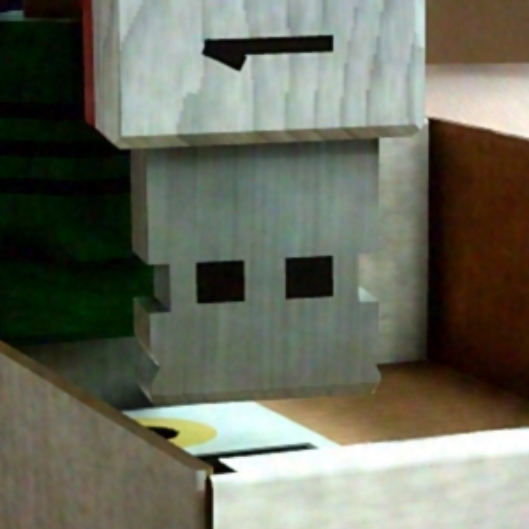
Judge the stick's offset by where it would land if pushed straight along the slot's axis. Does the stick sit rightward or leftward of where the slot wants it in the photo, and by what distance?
Rightward, 7.7 mm

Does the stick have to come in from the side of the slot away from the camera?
No
